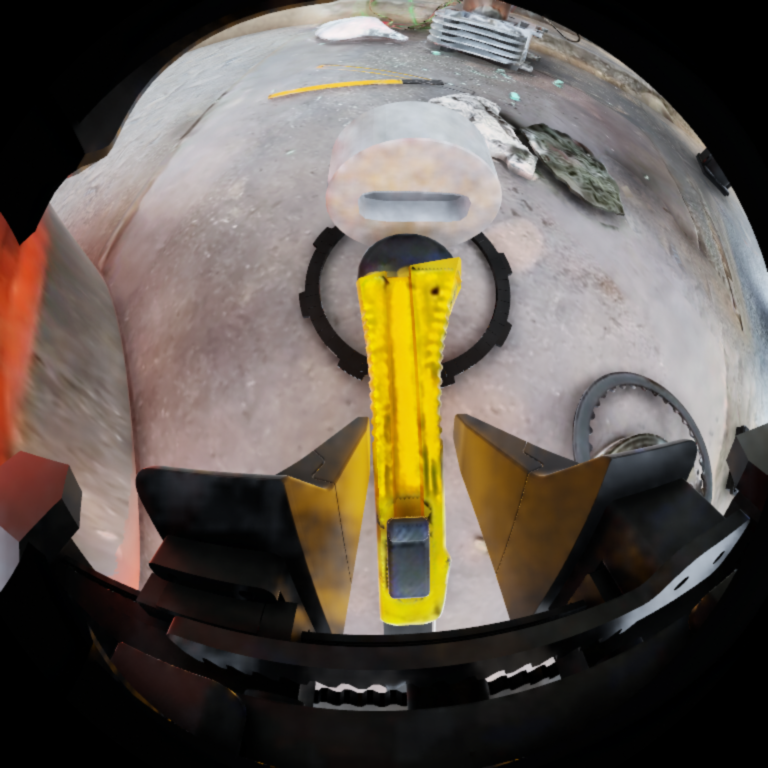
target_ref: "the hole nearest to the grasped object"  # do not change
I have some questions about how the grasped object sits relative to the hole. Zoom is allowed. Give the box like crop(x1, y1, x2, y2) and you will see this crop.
crop(170, 130, 590, 550)
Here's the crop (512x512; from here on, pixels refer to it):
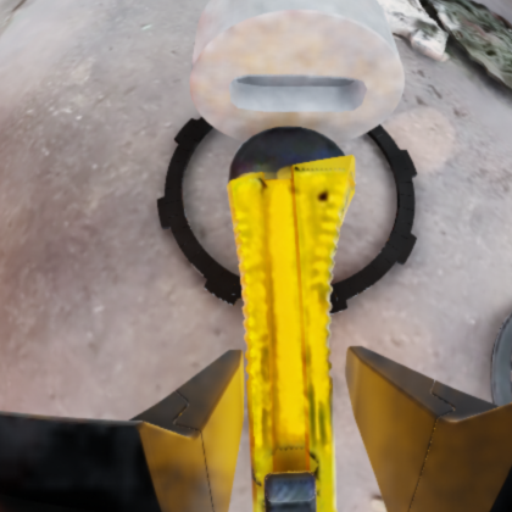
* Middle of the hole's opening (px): (298, 94)
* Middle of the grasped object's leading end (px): (287, 132)
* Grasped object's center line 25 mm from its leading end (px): (291, 188)
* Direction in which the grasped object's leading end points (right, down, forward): [-0.03, -0.97, 0.23]
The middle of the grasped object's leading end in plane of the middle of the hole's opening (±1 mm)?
Yes
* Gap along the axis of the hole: 0.5 mm
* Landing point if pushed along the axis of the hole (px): (287, 131)
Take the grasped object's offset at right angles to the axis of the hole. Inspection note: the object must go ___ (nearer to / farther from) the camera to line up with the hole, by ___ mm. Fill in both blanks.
Nearer to, 20.5 mm
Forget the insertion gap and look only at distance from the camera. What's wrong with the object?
Too far from the camera.
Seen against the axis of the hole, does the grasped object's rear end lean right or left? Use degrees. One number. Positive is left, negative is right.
-1.5
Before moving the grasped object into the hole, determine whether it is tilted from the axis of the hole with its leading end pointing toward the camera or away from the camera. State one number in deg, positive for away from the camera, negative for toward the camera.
4.0
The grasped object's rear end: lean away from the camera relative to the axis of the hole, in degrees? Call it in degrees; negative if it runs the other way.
-4.0
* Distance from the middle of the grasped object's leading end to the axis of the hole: 21.0 mm
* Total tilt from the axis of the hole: 4.2 degrees
